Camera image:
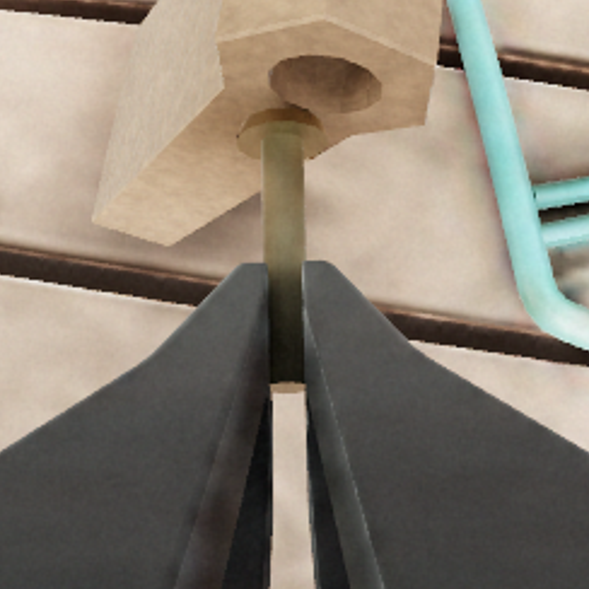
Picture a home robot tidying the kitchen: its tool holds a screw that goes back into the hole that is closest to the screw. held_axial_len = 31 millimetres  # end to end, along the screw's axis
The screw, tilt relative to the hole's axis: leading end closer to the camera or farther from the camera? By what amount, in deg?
Farther, 1 degree
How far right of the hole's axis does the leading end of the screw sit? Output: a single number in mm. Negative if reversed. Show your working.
Leading end at (281, 119), hole at (325, 85)
Gap along the axis ≈ 0.7 mm
Pushed straight in, it lands at (282, 113)
Its miss has a component of 37.5 px left
Scale that way ≈ 9.14 px/mm
Offset = 37.5 / 9.14 = 4.1 mm
Final answer: -4.1
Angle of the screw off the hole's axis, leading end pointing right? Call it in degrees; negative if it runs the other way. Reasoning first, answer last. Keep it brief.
Leading end at (281, 119)
30 mm back along its center line: (287, 378)
If it were straight, that would be at (239, 376)
The difference has a component of 47.2 px right
At about 9.73 px/mm, that's 47.2 / 9.73 = 4.9 mm
Its rear end leans asin(4.9 / 30) = 9° that way, so its leading end points left
Final answer: -9
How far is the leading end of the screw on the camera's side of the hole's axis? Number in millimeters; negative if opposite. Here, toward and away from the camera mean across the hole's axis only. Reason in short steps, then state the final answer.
Leading end at (281, 119), hole at (325, 85)
Gap along the axis ≈ 0.7 mm
Pushed straight in, it lands at (282, 113)
Its miss has a component of 34.9 px farther from the camera
Scale that way ≈ 4.32 px/mm
Offset = 34.9 / 4.32 = 8.1 mm
Final answer: -8.1
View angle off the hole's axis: 61 degrees
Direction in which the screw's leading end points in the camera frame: [-0.02, -0.93, 0.36]
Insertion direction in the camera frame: [0.14, -0.93, 0.34]
